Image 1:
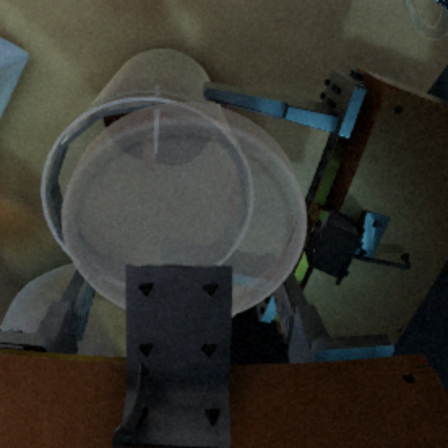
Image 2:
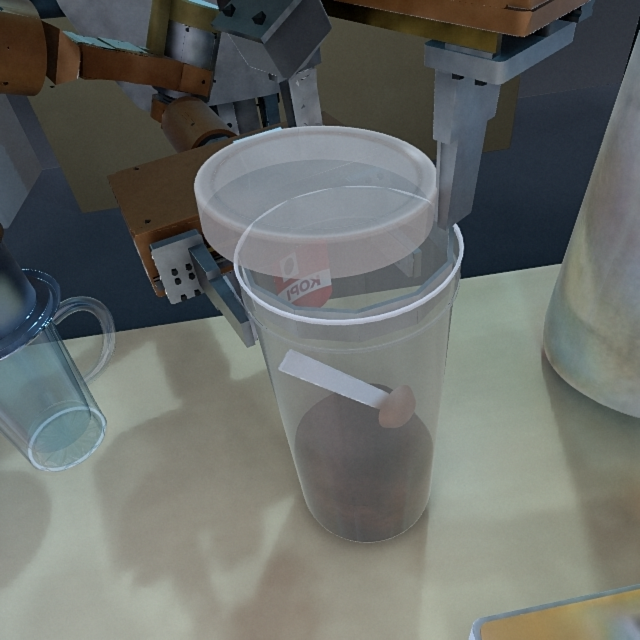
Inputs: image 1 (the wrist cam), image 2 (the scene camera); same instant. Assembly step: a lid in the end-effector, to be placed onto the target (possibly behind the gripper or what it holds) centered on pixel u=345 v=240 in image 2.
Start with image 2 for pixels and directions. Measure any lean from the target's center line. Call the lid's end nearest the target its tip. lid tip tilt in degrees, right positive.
-4.8

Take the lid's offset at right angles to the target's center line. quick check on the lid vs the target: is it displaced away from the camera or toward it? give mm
away from the camera, 12.9 mm

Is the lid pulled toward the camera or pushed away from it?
pushed

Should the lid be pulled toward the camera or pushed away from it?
pulled

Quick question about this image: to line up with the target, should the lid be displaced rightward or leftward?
It should be displaced rightward.

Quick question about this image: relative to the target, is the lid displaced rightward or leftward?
It's displaced leftward.

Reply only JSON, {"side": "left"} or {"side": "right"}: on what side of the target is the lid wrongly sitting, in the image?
{"side": "left"}
